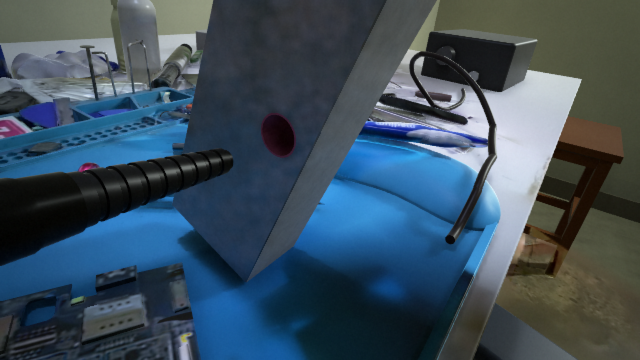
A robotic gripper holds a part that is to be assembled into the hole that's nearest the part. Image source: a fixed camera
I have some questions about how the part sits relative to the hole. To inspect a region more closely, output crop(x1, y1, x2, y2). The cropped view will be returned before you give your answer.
crop(130, 30, 380, 280)
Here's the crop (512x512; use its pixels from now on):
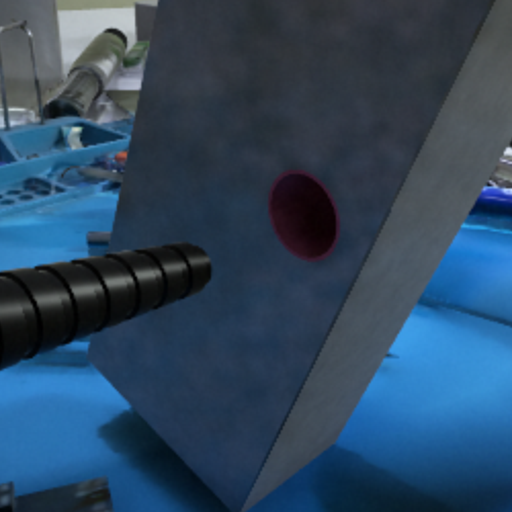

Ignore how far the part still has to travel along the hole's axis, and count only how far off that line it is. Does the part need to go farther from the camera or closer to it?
Closer to the camera, by 1.3 mm.

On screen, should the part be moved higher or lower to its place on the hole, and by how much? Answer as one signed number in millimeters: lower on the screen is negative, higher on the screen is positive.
+0.9 mm

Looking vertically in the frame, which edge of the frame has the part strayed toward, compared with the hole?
The bottom edge

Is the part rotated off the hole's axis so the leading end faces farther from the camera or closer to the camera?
farther

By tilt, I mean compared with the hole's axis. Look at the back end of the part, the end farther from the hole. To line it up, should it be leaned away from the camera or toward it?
Away

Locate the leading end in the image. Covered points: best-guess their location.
[196, 265]

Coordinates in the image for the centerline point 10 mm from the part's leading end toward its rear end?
[131, 283]

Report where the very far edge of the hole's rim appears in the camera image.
[275, 227]

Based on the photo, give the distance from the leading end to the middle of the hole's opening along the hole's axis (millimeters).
18.7

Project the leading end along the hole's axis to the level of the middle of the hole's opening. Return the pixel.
[299, 225]
